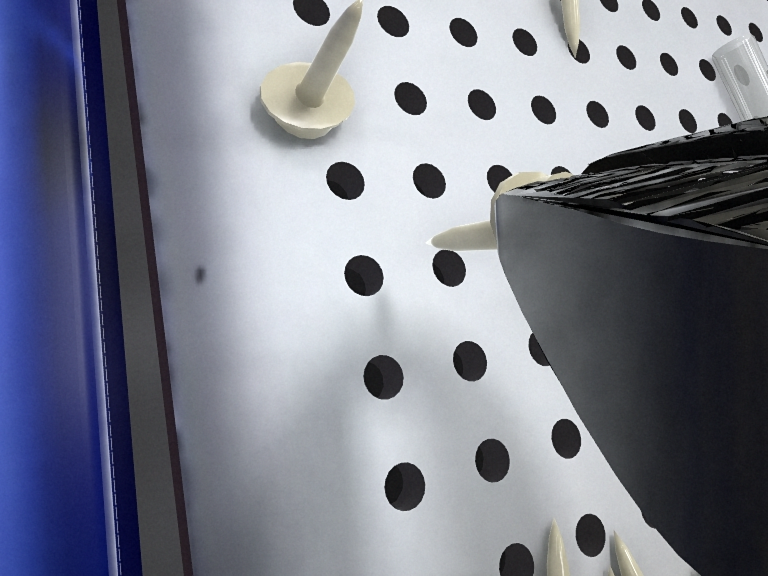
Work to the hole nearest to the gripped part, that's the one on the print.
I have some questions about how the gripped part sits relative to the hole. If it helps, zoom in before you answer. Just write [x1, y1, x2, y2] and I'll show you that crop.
[300, 120, 560, 380]
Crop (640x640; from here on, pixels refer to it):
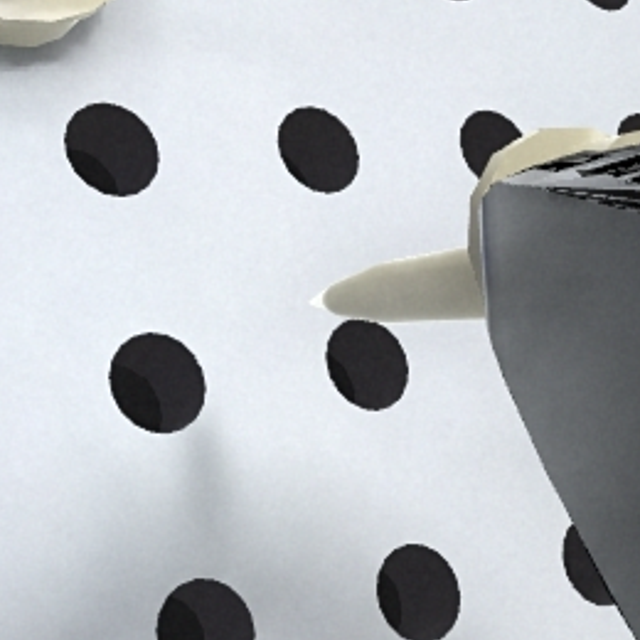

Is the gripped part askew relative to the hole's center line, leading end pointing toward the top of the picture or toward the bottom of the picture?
Up

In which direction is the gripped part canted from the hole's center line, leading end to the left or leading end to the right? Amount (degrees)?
8 degrees left

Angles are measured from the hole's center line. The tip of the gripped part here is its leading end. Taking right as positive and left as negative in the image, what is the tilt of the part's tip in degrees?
-8°

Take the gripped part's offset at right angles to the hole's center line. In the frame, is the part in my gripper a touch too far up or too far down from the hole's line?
up
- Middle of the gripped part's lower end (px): [307, 302]
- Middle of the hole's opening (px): [158, 382]
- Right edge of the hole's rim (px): [206, 389]
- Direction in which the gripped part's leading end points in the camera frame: [-0.53, 0.00, 0.85]
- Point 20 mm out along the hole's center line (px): [251, 317]
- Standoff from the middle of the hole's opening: 17 mm
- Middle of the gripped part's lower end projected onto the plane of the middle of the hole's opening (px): [222, 358]
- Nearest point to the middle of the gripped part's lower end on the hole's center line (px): [237, 327]
